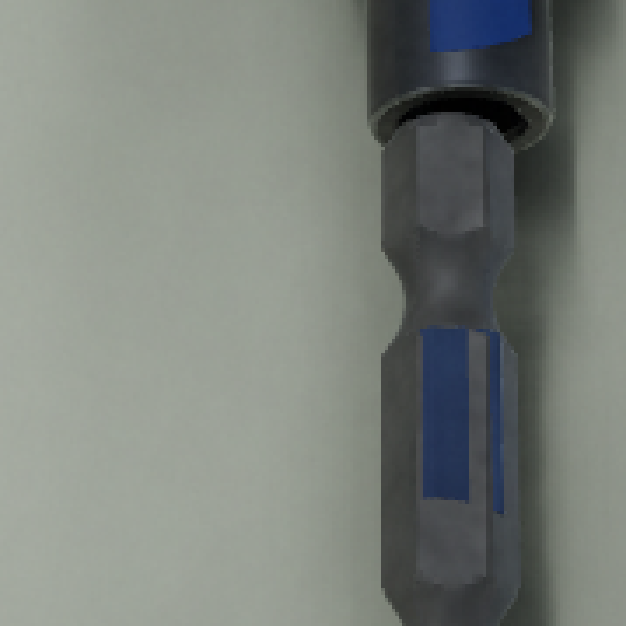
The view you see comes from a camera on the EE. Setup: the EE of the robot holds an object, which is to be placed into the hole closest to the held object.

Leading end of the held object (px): [447, 133]
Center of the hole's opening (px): [461, 127]
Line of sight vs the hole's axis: 66 degrees
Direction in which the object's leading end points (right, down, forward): [0.00, -0.97, 0.25]
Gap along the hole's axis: 1.7 mm
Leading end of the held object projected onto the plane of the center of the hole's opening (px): [446, 104]

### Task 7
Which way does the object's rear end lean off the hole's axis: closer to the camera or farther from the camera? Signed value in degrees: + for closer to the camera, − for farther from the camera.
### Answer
2

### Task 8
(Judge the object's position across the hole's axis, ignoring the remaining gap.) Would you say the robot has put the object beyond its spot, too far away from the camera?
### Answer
No

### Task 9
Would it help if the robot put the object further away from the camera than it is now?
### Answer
Yes

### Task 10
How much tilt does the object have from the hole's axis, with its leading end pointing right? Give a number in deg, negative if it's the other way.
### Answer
1
